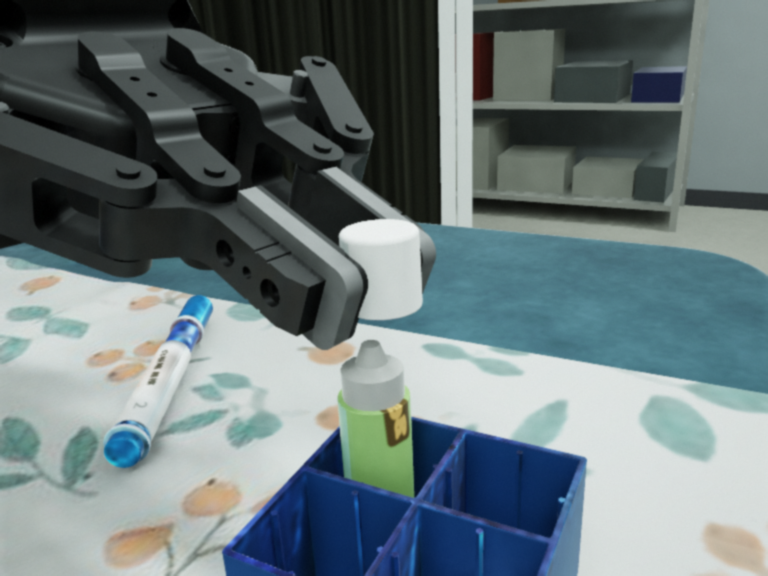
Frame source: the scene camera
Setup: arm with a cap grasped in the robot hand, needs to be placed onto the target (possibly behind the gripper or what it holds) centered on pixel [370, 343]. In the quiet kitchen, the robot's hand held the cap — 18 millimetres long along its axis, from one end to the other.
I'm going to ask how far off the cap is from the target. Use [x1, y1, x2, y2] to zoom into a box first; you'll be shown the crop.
[280, 200, 470, 390]
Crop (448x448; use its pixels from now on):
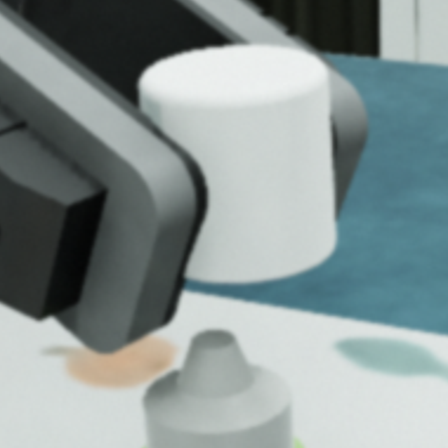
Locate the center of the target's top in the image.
(213, 339)
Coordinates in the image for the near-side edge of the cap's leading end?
(247, 285)
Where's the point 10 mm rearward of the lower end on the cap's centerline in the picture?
(238, 151)
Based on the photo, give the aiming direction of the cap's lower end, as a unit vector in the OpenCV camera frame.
[0.06, 0.93, 0.35]
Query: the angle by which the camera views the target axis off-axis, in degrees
64
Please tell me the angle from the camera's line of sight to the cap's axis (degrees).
68
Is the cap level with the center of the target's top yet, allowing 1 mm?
no
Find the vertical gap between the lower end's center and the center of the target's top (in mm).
9.9
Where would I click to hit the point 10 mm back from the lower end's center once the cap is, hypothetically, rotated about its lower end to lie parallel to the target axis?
(240, 152)
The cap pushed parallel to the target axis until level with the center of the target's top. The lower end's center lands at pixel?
(249, 339)
